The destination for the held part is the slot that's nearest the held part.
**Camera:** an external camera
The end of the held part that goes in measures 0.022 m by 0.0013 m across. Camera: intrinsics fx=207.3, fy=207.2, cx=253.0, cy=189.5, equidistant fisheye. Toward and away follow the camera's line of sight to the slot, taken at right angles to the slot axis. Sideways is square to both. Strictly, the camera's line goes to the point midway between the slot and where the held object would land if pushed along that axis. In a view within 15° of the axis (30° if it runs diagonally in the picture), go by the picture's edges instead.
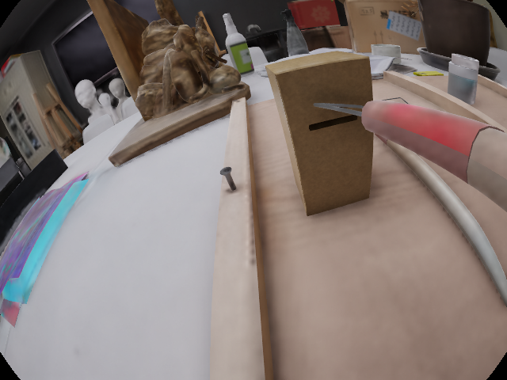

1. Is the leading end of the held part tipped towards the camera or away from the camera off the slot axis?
Away
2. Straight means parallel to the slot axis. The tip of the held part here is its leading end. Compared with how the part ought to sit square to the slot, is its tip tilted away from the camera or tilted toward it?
Away from the camera
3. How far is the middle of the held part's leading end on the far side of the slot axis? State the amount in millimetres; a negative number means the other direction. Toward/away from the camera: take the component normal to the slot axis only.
-6
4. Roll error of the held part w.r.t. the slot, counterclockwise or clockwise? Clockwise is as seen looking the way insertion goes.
Clockwise
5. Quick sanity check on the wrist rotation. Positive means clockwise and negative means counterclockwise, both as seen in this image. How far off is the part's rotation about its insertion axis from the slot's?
14°
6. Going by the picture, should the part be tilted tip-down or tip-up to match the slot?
tip-up
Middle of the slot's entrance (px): [334, 122]
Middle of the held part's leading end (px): [336, 105]
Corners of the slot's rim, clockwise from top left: [308, 125], [357, 113], [357, 119], [309, 131]
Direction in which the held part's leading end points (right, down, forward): [0.01, -0.45, 0.89]
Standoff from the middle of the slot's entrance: 3 mm
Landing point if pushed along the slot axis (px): [334, 103]
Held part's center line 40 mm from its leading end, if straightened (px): [395, 155]
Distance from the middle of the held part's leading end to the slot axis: 9 mm
